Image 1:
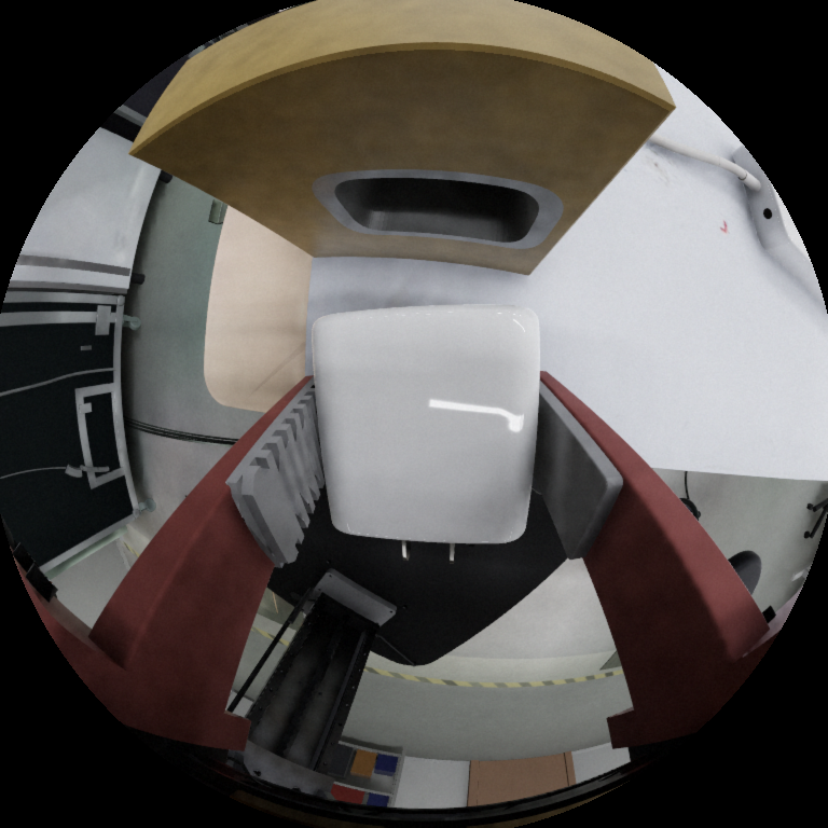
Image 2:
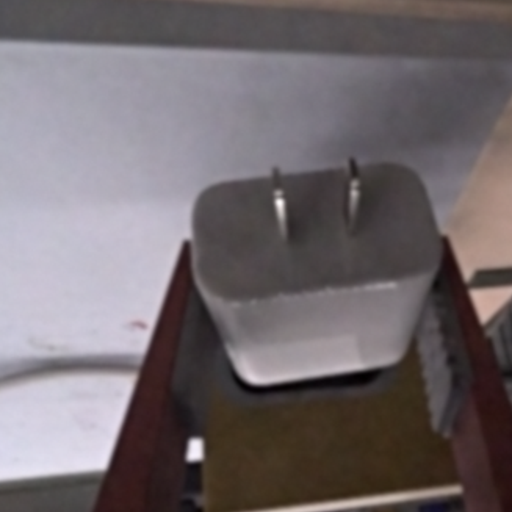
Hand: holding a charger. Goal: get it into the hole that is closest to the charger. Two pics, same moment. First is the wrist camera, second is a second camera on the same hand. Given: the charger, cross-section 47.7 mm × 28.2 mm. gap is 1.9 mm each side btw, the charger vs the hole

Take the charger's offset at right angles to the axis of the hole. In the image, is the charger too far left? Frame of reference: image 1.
No
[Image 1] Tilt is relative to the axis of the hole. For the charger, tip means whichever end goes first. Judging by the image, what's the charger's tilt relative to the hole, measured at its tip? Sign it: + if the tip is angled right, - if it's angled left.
-9.5°
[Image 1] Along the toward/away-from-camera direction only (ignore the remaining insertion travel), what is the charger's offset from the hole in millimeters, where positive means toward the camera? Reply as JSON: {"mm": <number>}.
{"mm": 8.3}
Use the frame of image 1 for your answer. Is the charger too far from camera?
No
